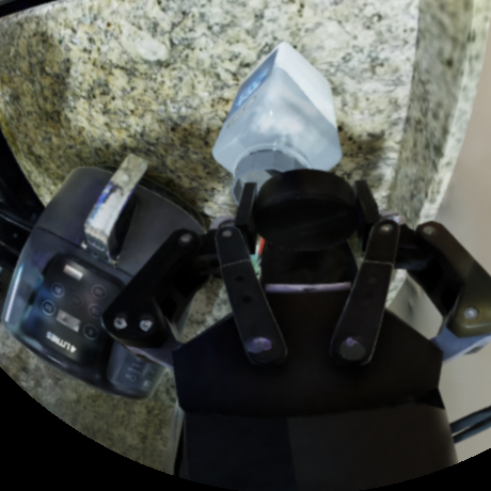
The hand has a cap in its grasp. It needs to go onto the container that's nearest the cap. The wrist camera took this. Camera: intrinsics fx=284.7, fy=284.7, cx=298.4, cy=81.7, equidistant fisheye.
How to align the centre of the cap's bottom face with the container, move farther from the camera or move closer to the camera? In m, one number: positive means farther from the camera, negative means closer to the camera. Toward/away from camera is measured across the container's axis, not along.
0.0116

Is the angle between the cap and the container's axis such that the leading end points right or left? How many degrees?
1 degree left

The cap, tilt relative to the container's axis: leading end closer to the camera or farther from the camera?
Closer

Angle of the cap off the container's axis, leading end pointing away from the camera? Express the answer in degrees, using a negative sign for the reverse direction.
-5

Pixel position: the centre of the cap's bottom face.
(306, 200)

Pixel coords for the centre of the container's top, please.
(270, 196)

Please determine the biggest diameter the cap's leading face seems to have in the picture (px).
97

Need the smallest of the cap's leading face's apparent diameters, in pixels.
57

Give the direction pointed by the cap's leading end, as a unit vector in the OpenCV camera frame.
[0.00, -0.49, 0.87]

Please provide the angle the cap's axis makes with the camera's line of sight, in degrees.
53

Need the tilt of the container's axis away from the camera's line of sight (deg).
48

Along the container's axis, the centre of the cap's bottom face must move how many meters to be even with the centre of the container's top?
0.0122 m

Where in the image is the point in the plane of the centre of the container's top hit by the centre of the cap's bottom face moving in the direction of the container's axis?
(306, 185)

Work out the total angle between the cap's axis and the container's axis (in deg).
5
